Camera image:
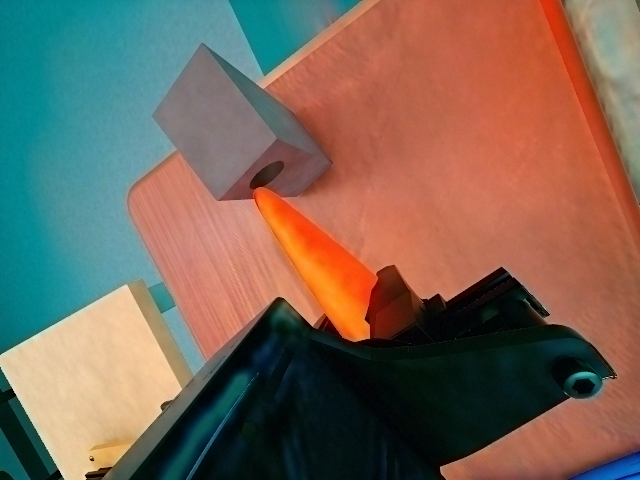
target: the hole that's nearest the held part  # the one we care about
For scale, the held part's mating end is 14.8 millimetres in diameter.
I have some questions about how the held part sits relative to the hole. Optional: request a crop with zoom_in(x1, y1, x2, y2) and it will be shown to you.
zoom_in(180, 130, 330, 280)
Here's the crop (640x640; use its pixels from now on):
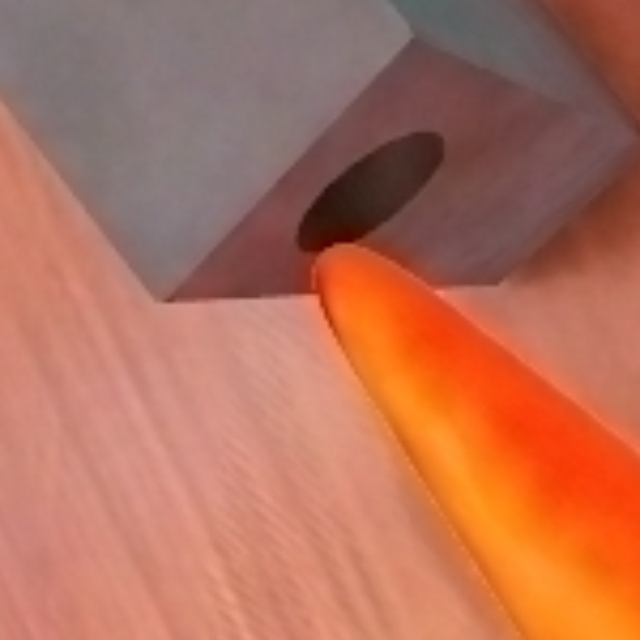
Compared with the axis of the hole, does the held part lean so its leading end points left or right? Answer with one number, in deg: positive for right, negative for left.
-4
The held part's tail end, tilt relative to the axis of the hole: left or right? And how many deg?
right, 4°
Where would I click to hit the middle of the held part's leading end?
[325, 253]
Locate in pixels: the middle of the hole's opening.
[372, 194]
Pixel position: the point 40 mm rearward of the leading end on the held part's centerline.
[587, 546]
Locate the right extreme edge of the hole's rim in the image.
[444, 140]
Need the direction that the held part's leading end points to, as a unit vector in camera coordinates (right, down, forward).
[-0.67, -0.74, 0.04]
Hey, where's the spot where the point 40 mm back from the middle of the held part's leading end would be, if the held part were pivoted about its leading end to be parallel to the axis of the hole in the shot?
[566, 563]
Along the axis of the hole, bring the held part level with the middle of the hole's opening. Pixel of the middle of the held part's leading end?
[312, 236]
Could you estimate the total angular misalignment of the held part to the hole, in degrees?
4°
